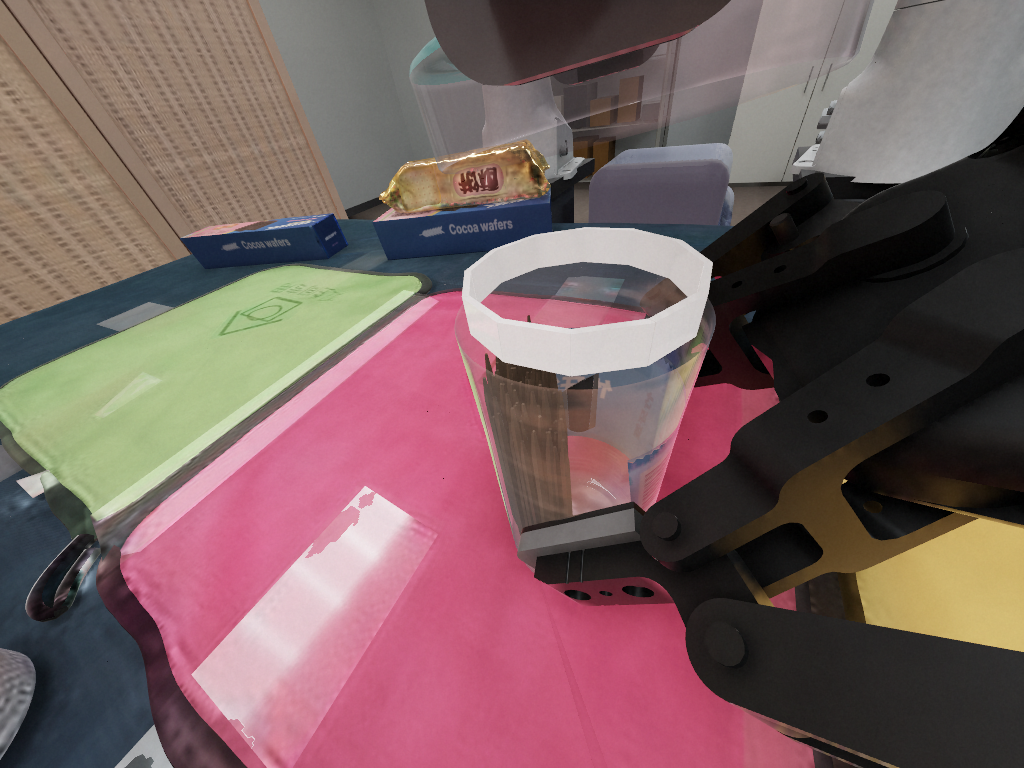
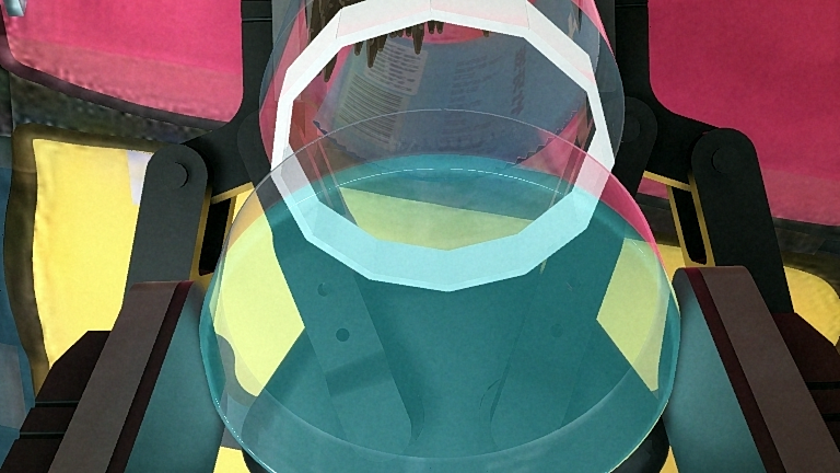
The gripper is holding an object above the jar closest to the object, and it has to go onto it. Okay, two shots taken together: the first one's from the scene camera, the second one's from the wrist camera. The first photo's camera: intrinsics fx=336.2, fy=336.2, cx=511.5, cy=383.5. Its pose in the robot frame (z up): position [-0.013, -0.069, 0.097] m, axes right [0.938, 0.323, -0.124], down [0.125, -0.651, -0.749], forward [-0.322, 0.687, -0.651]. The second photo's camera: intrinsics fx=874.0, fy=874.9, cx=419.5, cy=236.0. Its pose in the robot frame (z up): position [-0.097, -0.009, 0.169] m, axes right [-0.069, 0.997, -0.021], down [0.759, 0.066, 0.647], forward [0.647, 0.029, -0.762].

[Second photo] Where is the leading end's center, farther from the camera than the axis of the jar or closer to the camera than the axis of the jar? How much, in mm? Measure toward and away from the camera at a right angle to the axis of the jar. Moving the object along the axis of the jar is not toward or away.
farther, 5 mm
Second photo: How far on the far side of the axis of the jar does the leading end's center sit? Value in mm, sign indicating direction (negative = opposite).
5
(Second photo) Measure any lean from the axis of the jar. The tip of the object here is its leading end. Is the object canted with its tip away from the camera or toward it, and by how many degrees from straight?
Tip away from the camera, 7°
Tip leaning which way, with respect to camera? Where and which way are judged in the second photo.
Away from the camera.
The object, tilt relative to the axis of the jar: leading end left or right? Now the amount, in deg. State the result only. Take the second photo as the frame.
left, 1 deg
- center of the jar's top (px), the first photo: [578, 266]
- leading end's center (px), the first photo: [610, 119]
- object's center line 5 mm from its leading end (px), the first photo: [608, 76]
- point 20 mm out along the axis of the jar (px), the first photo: [579, 145]
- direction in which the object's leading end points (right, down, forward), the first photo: [0.24, 0.76, 0.61]
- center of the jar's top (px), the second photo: [440, 169]
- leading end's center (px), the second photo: [438, 307]
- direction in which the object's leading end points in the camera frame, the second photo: [0.01, -0.55, 0.84]
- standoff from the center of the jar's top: 23 mm
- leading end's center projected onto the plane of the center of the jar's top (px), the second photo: [439, 195]
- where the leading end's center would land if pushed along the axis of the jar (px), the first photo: [602, 265]
